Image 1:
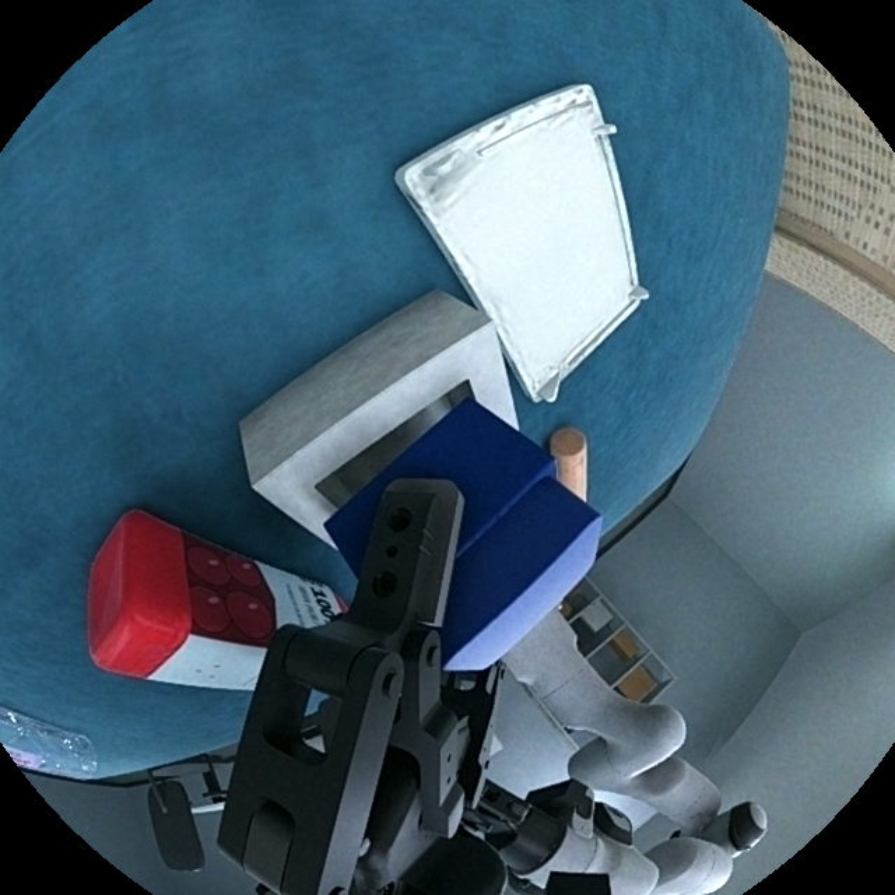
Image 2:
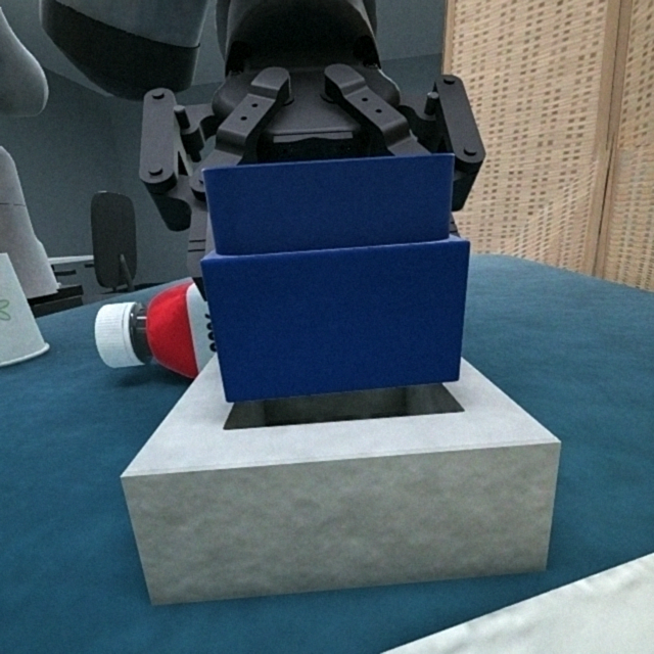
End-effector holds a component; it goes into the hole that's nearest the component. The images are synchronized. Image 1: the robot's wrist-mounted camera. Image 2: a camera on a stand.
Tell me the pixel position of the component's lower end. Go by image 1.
(429, 501)
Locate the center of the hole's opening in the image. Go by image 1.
(422, 479)
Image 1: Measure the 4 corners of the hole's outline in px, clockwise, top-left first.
(312, 486), (468, 377), (500, 473), (390, 552)
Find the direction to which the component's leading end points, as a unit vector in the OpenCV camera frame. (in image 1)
[-0.61, -0.53, 0.59]
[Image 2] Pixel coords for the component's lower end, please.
(333, 344)
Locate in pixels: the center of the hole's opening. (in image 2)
(336, 373)
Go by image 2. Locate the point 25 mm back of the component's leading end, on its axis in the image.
(329, 274)
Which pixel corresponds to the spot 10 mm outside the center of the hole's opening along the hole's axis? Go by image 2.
(335, 346)
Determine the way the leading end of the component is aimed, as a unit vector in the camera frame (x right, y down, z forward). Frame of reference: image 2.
[0.06, 0.93, 0.37]
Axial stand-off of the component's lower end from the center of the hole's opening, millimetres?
10.1 mm
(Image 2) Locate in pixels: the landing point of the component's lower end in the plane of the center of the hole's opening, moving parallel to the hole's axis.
(335, 370)
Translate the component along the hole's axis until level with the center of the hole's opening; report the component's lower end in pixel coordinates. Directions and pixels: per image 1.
(417, 483)
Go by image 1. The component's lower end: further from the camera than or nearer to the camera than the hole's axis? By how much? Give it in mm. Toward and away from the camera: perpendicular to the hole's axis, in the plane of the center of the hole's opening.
0.4 mm further
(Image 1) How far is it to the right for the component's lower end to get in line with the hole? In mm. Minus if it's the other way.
2.8
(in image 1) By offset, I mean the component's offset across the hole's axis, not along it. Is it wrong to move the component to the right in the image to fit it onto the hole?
No
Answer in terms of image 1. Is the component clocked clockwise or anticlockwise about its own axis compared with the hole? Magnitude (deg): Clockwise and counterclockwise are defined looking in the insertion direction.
2° anticlockwise
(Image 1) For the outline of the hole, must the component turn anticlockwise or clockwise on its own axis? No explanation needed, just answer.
Clockwise
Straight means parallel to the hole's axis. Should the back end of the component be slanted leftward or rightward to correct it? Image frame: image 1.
It should be slanted leftward.
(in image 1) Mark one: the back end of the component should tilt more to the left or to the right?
left
